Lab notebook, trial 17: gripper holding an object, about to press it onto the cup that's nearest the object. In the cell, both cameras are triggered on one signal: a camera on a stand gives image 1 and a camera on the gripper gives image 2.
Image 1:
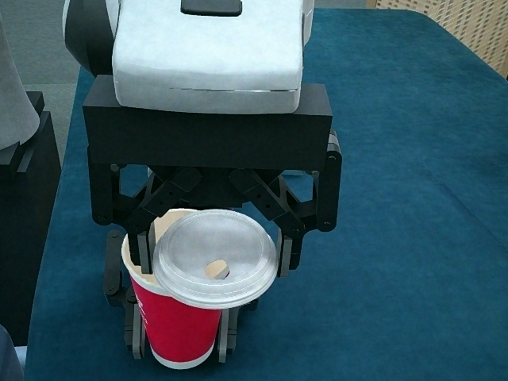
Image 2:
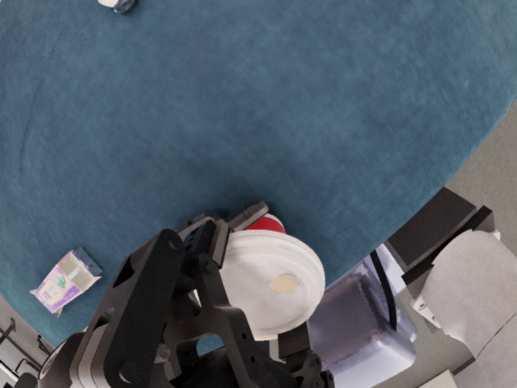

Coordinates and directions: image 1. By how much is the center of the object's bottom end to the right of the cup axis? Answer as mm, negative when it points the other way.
24.1
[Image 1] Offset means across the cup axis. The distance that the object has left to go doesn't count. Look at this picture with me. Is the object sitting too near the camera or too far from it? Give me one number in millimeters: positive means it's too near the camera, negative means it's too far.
+19.8 mm
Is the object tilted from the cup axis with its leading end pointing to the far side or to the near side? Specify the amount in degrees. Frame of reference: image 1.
near side, 1.0°
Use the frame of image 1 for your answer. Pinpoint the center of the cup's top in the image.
[180, 244]
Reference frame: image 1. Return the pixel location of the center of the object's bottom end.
[215, 259]
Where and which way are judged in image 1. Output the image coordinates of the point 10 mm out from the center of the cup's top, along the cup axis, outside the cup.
[179, 234]
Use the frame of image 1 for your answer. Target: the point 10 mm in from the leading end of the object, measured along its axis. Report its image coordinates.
[215, 248]
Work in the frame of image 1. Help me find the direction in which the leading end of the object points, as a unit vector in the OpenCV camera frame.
[-0.05, 0.79, 0.61]
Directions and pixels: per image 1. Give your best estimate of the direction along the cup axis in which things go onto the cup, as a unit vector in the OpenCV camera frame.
[-0.07, 0.78, 0.62]
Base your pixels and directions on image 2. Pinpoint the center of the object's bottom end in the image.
[258, 285]
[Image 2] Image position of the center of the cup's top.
[258, 311]
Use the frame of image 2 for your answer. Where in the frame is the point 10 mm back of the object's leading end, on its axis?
[257, 297]
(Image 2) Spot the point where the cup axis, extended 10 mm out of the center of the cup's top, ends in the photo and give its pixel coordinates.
[257, 322]
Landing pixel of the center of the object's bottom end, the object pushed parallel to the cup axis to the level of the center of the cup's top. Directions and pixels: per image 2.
[258, 280]
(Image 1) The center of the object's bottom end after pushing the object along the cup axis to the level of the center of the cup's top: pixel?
[215, 265]
